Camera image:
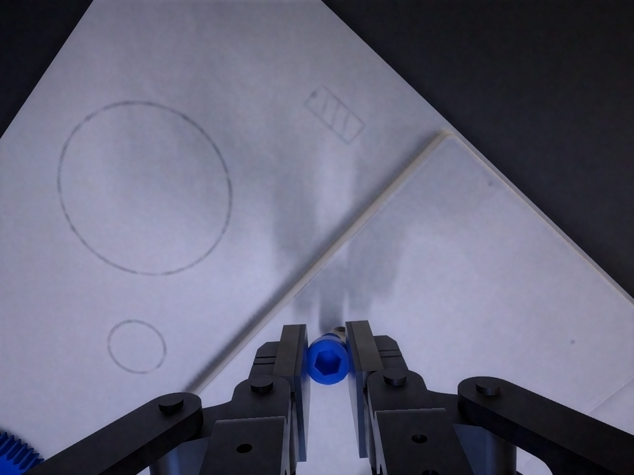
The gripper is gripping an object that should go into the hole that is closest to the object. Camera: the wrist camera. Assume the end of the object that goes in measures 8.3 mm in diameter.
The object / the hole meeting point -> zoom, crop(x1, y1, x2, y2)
crop(250, 310, 380, 440)
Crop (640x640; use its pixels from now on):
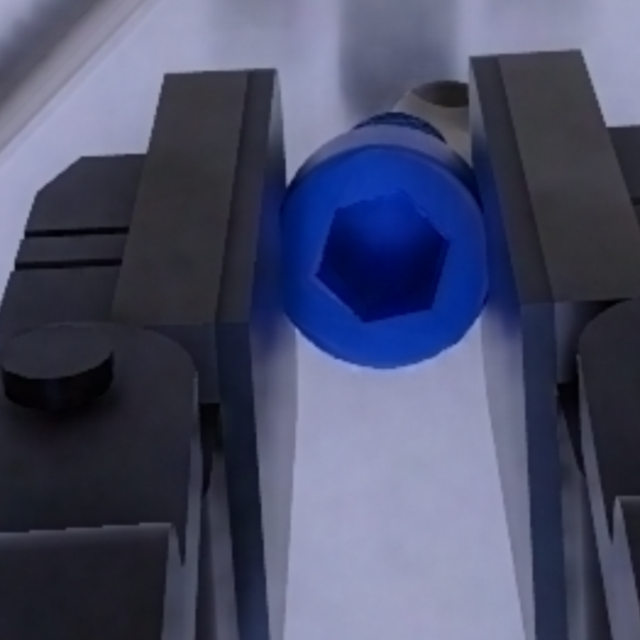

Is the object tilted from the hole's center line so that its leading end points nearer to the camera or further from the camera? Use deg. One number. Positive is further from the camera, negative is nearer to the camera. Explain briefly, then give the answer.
If it were straight, the object would be seen about 28° from end-on
It's seen about 10° from end-on
Its rear end leans 28 - 10 = 18° nearer to the camera, so its leading end points further from the camera
Answer: 18

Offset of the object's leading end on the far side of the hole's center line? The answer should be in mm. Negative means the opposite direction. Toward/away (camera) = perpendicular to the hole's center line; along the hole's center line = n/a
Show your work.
Leading end at (394, 172), hole at (448, 140)
Gap along the axis ≈ 5.6 mm
Pushed straight in, it lands at (397, 133)
Its miss has a component of 3.8 px nearer to the camera
Scale that way ≈ 12.8 px/mm
Offset = 3.8 / 12.8 = 0.3 mm
Answer: -0.3

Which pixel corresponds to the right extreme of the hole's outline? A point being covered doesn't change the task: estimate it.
(513, 145)

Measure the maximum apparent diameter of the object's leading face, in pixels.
124 px

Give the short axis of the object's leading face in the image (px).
120 px

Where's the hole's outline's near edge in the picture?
(452, 82)

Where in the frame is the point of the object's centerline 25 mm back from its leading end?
(382, 248)

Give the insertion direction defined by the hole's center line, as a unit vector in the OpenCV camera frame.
[0.06, -0.29, 0.96]

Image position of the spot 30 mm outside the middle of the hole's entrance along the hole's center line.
(438, 379)

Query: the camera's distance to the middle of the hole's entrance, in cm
18.5 cm
